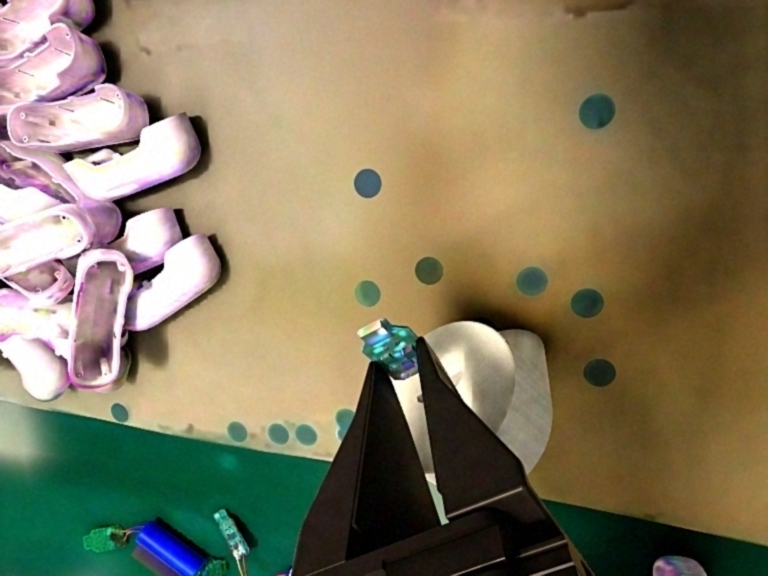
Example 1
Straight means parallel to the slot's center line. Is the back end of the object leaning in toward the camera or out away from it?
toward
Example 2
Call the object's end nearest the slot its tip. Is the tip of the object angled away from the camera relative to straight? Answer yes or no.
yes
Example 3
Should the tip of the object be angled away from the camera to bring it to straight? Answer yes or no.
no
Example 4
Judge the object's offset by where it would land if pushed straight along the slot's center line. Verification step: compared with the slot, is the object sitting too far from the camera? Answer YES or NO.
NO
